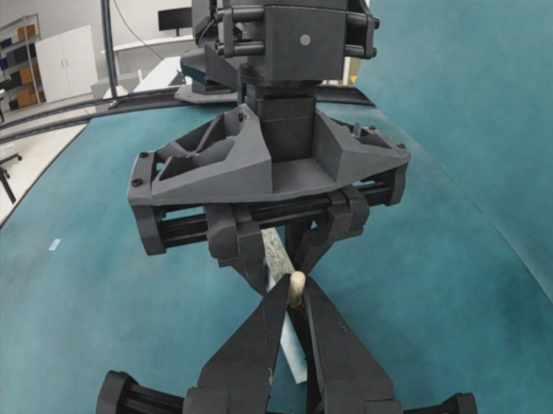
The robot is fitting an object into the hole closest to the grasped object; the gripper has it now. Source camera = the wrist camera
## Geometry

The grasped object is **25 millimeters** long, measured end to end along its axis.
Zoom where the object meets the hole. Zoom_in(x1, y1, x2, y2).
zoom_in(250, 240, 350, 340)
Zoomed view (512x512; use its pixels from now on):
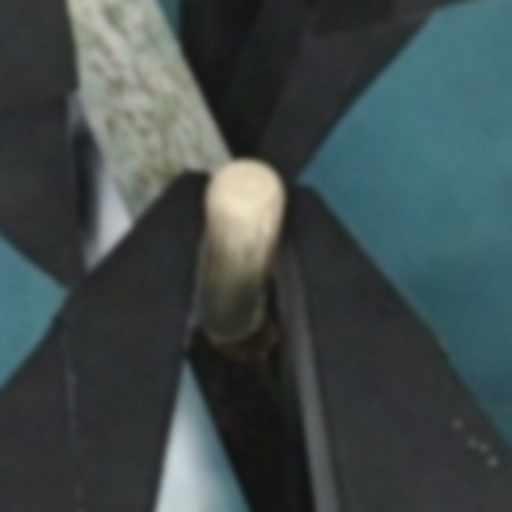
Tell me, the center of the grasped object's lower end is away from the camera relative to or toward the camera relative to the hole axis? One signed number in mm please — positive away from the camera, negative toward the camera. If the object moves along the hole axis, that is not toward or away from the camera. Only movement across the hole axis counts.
0.0
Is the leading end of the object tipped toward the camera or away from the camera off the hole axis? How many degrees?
Toward, 6°
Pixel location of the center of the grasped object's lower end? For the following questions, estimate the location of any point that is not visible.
(225, 321)
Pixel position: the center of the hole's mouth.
(244, 331)
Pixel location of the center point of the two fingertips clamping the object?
(248, 203)
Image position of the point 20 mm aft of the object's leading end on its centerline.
(243, 210)
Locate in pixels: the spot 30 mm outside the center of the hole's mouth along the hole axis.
(273, 180)
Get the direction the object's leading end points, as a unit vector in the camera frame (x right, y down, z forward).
[-0.05, 0.83, 0.55]
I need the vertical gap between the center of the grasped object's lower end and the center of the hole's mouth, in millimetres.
1.5 mm
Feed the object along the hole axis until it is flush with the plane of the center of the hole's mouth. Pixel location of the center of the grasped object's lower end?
(224, 327)
